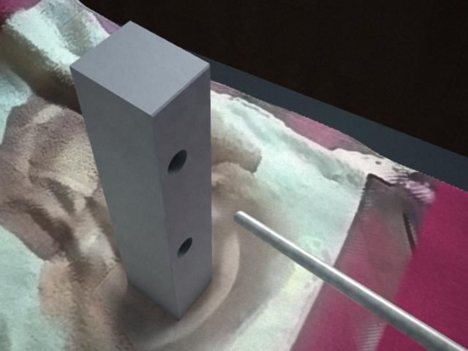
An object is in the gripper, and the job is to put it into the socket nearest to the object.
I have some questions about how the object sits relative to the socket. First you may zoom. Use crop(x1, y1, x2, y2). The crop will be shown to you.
crop(130, 80, 350, 300)
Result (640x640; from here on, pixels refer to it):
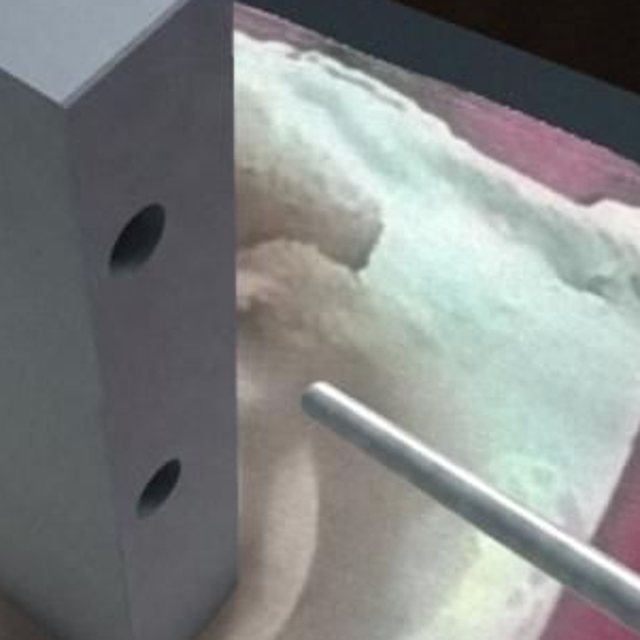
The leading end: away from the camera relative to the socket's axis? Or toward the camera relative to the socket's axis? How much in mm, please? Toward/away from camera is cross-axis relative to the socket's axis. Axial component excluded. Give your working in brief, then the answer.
Leading end at (309, 394), socket at (137, 242)
Gap along the axis ≈ 26.2 mm
Pushed straight in, it lands at (141, 286)
Its miss has a component of 27.5 px away from the camera
Scale that way ≈ 3.39 px/mm
Offset = 27.5 / 3.39 = 8.1 mm
=> Away, 8.1 mm
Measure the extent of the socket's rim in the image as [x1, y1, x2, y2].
[109, 203, 165, 280]
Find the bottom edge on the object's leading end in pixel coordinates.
(298, 410)
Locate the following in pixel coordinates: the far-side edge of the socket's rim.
(152, 252)
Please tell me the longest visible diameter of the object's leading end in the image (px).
39 px
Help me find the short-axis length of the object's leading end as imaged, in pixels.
13 px
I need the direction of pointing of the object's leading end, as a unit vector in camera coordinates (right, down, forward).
[-0.80, -0.48, 0.36]
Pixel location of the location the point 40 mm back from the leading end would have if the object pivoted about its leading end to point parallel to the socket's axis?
(595, 577)
